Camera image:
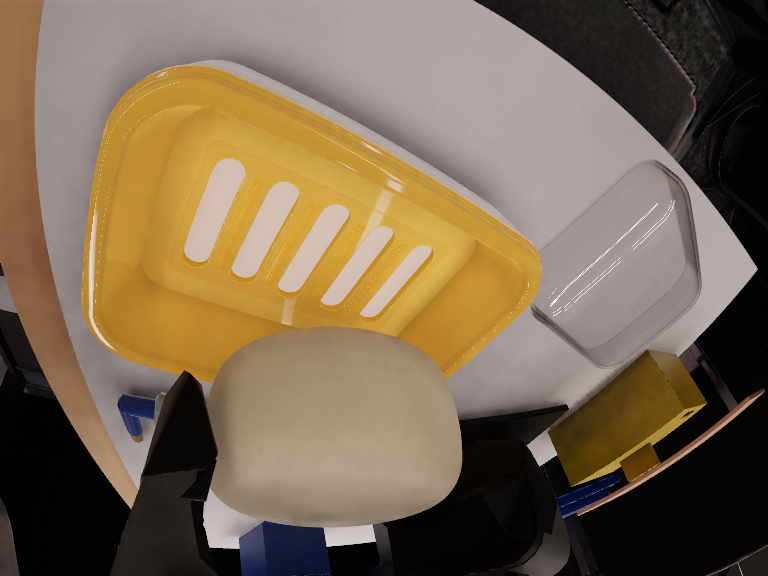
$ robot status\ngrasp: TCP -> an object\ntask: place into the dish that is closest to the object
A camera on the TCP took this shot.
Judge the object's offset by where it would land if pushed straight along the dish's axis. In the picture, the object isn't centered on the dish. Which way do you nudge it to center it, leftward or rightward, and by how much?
Leftward, 1.4 mm
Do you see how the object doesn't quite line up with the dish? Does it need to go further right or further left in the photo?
It needs to go further left.
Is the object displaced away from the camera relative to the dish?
Yes
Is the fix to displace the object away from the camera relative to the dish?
No
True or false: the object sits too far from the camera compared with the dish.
True
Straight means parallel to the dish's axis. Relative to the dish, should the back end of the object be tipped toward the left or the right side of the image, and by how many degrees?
Toward the right side, 6 degrees
